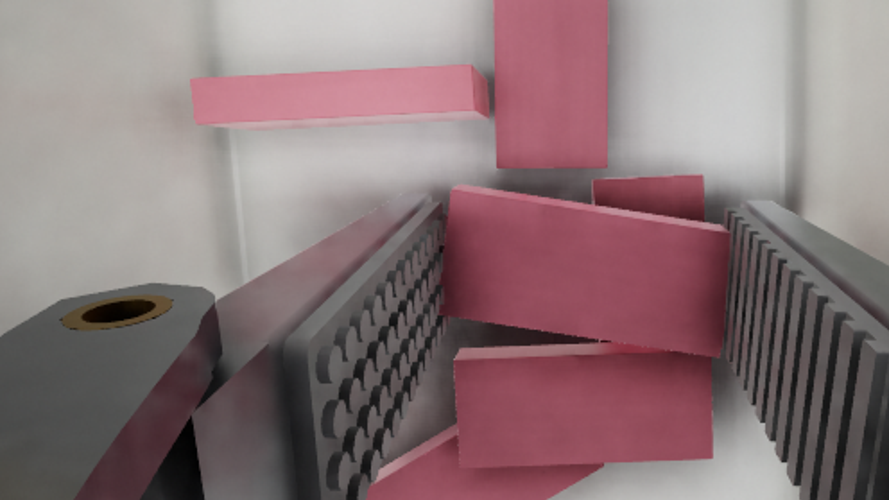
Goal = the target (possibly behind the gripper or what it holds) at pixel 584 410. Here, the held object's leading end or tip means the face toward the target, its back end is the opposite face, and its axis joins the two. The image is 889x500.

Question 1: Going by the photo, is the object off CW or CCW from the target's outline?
It's off 11° CW.

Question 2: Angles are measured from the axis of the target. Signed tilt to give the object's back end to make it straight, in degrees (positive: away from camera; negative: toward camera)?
-5°

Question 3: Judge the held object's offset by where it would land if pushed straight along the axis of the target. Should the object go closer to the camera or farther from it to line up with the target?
Farther

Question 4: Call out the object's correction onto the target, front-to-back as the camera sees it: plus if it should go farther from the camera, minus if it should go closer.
+26.4 mm

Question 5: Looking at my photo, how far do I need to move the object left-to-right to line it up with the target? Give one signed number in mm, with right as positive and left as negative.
-3.2 mm

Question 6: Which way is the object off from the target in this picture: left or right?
right

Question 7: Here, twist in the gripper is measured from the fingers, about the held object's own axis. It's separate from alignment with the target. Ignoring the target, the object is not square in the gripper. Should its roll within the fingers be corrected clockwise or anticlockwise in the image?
Anticlockwise

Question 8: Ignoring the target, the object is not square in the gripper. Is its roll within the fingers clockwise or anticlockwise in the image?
Clockwise
